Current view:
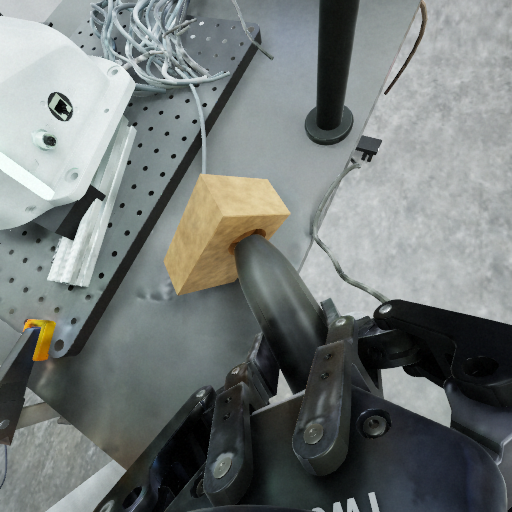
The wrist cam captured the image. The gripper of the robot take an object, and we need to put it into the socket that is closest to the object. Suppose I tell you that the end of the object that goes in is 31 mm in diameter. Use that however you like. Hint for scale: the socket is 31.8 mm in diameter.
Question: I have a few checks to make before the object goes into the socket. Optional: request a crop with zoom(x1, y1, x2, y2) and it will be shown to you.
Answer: zoom(160, 190, 350, 380)
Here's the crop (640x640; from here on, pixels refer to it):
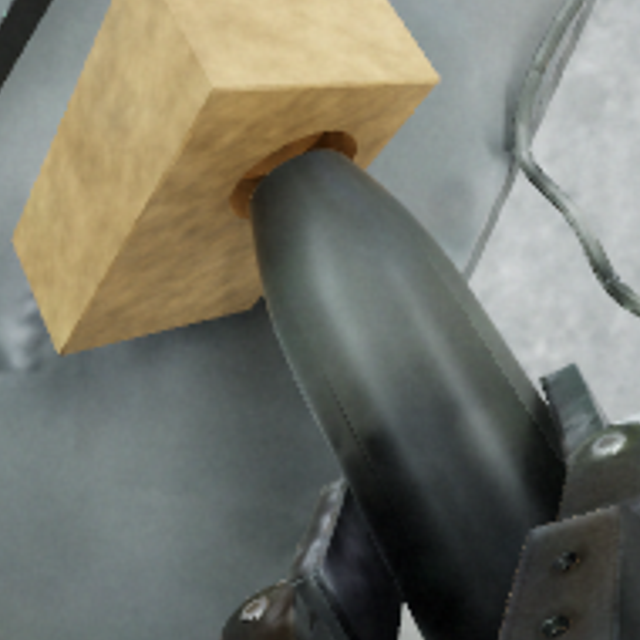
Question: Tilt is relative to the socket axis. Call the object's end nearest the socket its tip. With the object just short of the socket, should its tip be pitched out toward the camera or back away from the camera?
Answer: Out toward the camera
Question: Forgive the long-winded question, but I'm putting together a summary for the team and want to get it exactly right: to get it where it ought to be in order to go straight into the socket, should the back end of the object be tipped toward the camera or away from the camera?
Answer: Away
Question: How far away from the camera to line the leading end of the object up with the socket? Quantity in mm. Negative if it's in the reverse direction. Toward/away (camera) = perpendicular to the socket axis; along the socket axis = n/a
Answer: +0.6
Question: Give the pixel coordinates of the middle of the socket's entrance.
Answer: [294, 177]
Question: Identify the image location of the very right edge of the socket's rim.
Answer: [356, 141]
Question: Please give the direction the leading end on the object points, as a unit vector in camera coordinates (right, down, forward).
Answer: [-0.43, -0.76, 0.49]
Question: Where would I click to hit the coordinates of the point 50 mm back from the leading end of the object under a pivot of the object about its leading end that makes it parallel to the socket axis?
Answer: [410, 383]
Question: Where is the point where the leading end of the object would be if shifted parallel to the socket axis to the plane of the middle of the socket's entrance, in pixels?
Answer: [293, 176]
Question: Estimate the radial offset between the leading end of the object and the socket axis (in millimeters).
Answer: 0.7 mm
